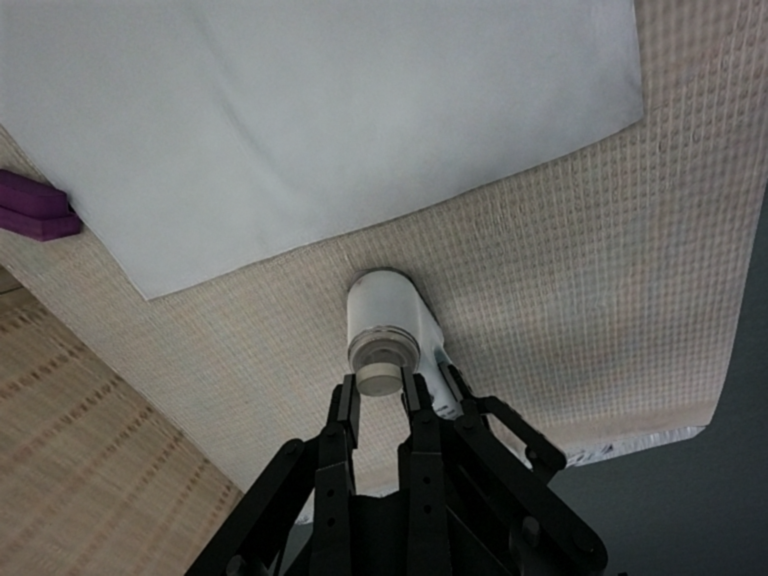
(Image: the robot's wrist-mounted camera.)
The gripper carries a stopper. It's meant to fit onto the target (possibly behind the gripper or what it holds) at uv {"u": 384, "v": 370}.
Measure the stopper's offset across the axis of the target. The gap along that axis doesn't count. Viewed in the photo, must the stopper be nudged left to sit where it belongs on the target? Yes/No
No
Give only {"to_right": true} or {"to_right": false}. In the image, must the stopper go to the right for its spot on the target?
{"to_right": true}
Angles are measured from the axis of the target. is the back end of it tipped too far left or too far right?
right
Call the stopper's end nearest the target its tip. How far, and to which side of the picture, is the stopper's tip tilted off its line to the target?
6° to the left
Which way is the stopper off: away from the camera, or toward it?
toward
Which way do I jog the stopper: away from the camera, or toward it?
away
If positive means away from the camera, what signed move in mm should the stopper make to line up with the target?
+8.3 mm
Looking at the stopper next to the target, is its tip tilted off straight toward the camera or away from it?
Its tip is tilted off toward the camera.
